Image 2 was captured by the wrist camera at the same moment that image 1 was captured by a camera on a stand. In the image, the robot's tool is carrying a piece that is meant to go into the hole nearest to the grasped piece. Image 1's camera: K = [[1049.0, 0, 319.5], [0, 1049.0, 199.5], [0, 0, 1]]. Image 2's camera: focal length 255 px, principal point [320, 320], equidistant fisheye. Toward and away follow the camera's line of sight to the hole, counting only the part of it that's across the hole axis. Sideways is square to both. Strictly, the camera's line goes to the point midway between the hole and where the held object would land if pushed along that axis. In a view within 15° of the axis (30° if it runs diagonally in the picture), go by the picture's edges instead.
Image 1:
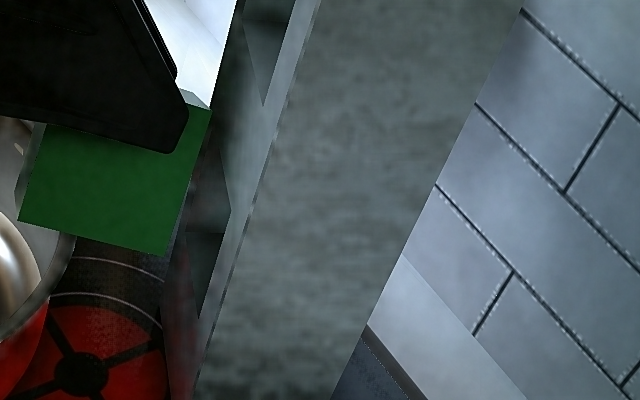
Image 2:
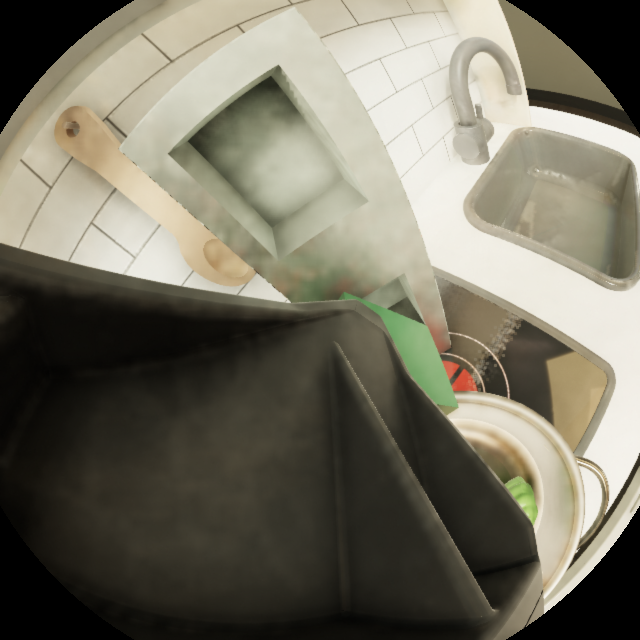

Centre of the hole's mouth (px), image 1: [205, 222]
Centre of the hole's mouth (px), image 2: [386, 321]
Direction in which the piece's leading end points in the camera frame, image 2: [-0.03, -0.69, 0.73]

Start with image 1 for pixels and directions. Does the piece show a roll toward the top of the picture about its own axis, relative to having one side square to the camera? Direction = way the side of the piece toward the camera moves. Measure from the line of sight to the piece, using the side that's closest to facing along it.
No

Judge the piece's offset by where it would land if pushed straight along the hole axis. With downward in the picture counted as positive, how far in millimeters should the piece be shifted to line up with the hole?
+13 mm
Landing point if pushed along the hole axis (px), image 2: [362, 318]
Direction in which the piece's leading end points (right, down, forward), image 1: [0.90, 0.26, 0.36]
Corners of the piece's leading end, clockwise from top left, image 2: [343, 291], [427, 325], [388, 364], [310, 341]
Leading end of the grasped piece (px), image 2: [370, 333]
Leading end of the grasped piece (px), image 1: [179, 172]
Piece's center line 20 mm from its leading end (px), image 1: [104, 151]
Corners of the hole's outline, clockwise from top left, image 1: [213, 121], [231, 211], [198, 320], [184, 232]

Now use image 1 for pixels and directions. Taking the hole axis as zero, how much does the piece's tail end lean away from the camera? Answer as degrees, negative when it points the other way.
-2.7

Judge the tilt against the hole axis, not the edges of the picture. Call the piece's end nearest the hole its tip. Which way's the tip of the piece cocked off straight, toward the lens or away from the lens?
Away

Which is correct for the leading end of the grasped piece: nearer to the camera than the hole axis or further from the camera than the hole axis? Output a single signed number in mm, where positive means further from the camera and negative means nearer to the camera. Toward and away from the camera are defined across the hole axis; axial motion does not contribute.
-3

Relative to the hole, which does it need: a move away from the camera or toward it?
away

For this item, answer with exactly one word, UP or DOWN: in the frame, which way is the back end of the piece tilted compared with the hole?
UP
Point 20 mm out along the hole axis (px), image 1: [130, 220]

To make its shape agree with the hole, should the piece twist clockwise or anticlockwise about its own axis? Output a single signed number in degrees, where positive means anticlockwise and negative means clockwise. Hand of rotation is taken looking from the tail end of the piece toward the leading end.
-31.6
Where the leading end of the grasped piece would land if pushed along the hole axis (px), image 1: [210, 173]

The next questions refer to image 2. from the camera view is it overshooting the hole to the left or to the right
to the left

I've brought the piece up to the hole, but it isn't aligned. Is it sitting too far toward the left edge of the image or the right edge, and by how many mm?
The left edge, 8 mm
